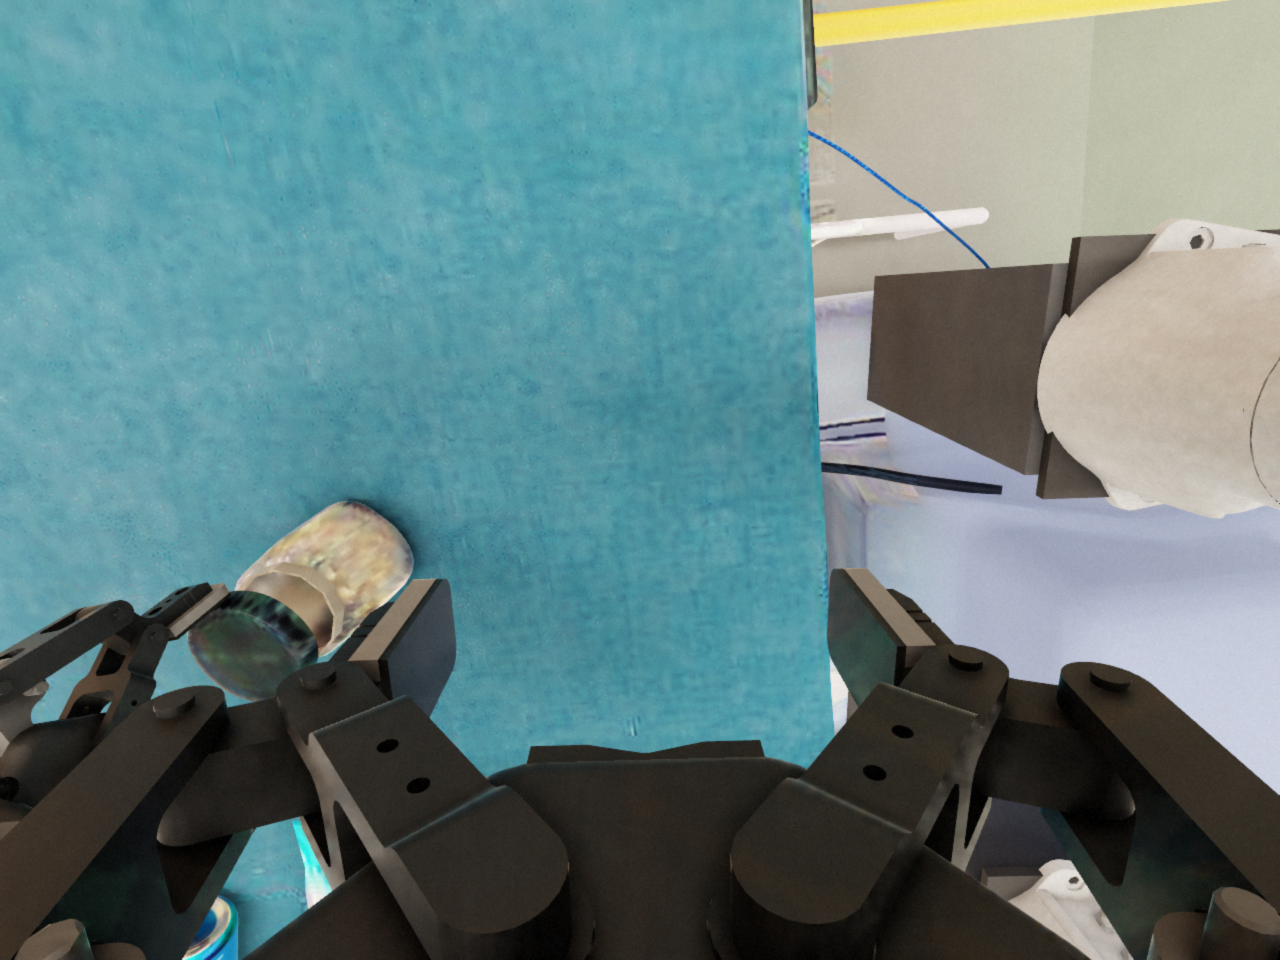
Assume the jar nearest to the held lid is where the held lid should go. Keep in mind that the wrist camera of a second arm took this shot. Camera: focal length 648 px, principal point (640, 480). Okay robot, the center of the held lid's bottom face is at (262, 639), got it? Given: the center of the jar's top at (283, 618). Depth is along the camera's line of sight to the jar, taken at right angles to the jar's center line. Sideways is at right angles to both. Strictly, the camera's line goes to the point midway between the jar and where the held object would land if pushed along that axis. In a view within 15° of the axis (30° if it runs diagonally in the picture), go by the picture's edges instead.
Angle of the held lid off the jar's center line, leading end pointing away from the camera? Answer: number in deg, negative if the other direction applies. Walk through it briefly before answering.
Leading end at (262, 639)
10 mm back along its center line: (249, 652)
If it were straight, that would be at (252, 649)
The difference has a component of 4.0 px away from the camera
At about 1.62 px/mm, that's 4.0 / 1.62 = 2.5 mm
Its back end leans asin(2.5 / 10) = 14° that way, so its leading end points toward the camera
So: -14
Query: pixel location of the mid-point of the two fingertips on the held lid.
(252, 645)
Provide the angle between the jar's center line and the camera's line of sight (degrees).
39
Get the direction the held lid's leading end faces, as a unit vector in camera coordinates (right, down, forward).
[0.17, -0.45, 0.88]
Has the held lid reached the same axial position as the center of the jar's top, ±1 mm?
no
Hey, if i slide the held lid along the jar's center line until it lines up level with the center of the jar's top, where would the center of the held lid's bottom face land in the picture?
(285, 618)
